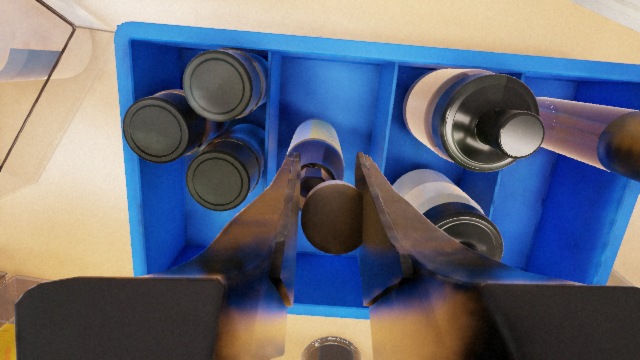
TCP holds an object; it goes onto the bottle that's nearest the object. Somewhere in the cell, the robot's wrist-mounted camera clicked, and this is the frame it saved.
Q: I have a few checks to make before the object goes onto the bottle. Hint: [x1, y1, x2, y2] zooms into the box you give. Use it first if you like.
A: [280, 150, 410, 280]
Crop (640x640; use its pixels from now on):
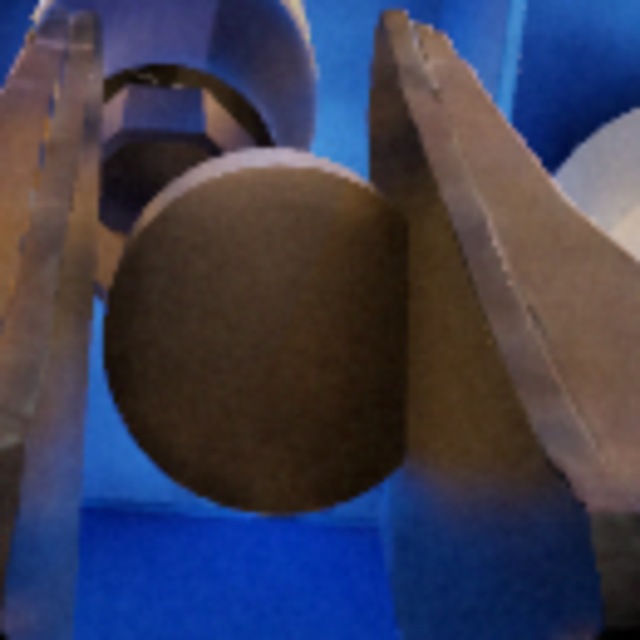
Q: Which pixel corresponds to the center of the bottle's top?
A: x=159, y=225
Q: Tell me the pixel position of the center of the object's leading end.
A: x=269, y=304
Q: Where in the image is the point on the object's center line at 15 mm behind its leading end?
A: x=277, y=335
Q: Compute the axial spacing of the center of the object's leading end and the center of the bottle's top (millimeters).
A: 23.7 mm
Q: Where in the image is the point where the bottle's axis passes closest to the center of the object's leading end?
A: x=153, y=319
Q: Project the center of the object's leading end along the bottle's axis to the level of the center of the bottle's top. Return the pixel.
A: x=260, y=212
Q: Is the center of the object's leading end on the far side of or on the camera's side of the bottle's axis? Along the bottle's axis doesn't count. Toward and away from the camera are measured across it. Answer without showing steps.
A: Camera's side
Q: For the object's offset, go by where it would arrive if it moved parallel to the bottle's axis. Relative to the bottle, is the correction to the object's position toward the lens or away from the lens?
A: Away from the lens
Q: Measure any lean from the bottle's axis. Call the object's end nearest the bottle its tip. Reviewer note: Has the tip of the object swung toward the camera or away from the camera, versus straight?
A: The tip has swung 13° away from the camera.
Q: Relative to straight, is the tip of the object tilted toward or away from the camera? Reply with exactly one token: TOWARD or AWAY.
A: AWAY
